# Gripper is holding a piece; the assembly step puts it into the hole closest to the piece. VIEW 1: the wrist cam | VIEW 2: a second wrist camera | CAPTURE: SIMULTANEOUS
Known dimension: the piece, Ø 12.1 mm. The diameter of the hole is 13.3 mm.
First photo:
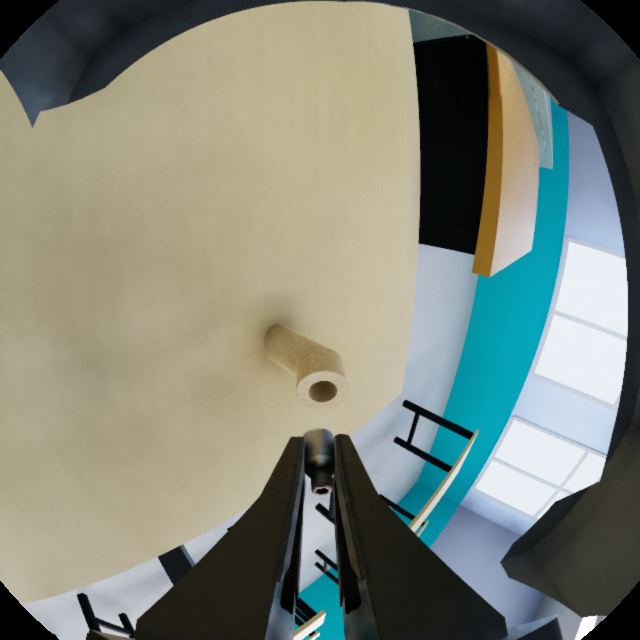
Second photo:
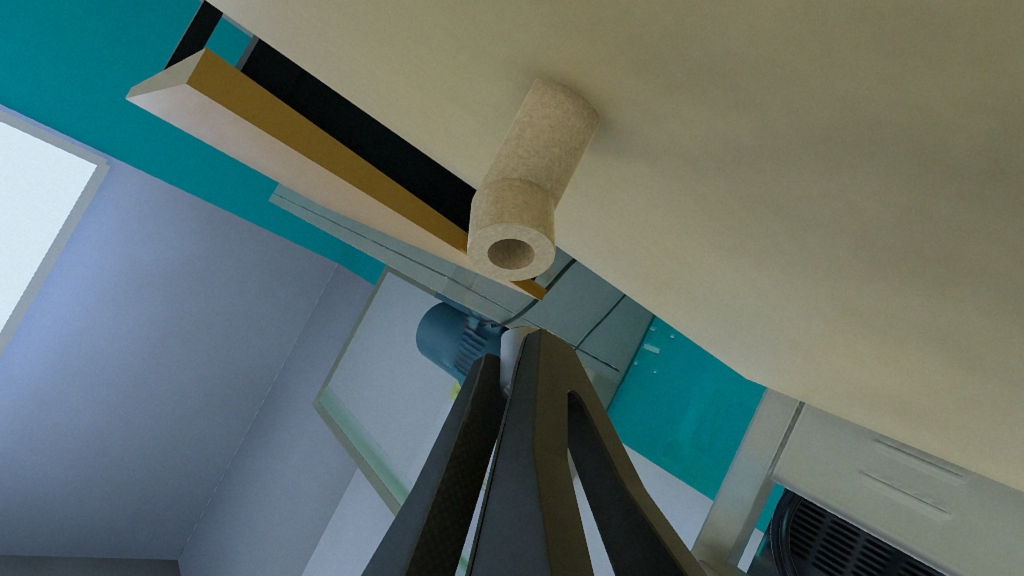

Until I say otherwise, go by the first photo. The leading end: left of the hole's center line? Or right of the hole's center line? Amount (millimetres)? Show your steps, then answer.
Leading end at (317, 437), hole at (322, 391)
Gap along the axis ≈ 26.9 mm
Pushed straight in, it lands at (314, 389)
Its miss has a component of 8.6 px left
Scale that way ≈ 2.24 px/mm
Offset = 8.6 / 2.24 = 3.8 mm
Answer: left, 3.8 mm

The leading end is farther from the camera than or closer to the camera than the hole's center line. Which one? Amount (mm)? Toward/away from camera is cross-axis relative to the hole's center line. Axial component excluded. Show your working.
The first photo: leading end at (317, 437), hole at (322, 391)
The second photo: leading end at (525, 336), hole at (511, 254)
Let g be the gap along the axis, d the offset away from the first photo's camera, and s the offset to the right in the first photo
s ≈ -3.8 mm
In the first photo it looks 17.0 mm out along the axis: 0.69 g + 0.73 d + 0.02 s = 17.0
In the second photo it looks 19.7 mm out along the axis: 0.77 g - 0.44 d + 0.47 s = 19.7
Solving: g = 26.8 mm, d = -1.9 mm
Answer: closer, 1.9 mm
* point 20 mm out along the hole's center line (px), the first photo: (326, 425)
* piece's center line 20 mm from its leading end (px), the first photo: (321, 482)
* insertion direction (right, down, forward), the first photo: [-0.07, -0.48, 0.87]
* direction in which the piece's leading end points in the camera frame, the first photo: [-0.07, -0.47, 0.88]
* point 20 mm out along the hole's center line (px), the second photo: (509, 315)
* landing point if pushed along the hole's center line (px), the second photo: (526, 251)

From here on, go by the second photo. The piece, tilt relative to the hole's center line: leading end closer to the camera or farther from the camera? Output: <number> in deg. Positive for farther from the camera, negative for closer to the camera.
0
